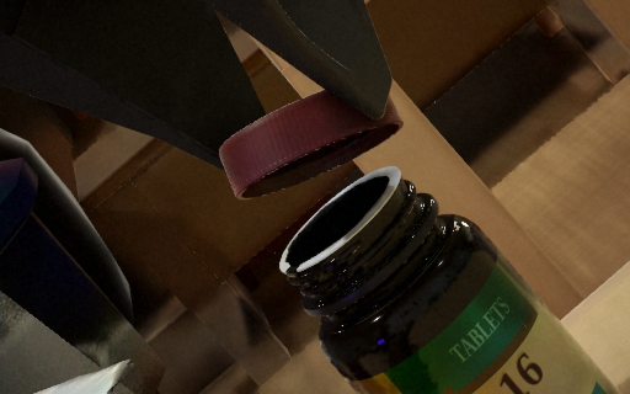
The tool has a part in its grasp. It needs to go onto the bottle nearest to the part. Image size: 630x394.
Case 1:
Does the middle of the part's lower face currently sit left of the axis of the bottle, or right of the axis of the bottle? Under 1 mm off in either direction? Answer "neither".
right

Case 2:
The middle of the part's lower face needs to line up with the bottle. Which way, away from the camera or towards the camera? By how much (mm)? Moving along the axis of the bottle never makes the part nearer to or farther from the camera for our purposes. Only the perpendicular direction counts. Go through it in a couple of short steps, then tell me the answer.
Lower end at [320, 161], bottle at [338, 218]
Gap along the axis ≈ 17.8 mm
Pushed straight on, it lands at [371, 219]
Its miss has a component of 22.7 px towards the camera
Scale that way ≈ 1.15 px/mm
Offset = 22.7 / 1.15 = 19.7 mm
=> away, 19.7 mm

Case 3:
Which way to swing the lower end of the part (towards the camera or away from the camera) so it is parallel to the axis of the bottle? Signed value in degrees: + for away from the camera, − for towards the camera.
22

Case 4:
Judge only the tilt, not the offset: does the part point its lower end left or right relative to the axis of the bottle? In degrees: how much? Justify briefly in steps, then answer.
Lower end at [320, 161]
10 mm back along its center line: [302, 120]
If it were straight, that would be at [291, 128]
The difference has a component of 12.9 px right
At about 4.51 px/mm, that's 12.9 / 4.51 = 2.9 mm
Its top leans asin(2.9 / 10) = 17° that way, so its lower end points left
=> left, 17 degrees

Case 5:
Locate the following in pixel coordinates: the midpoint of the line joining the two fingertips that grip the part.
[325, 136]
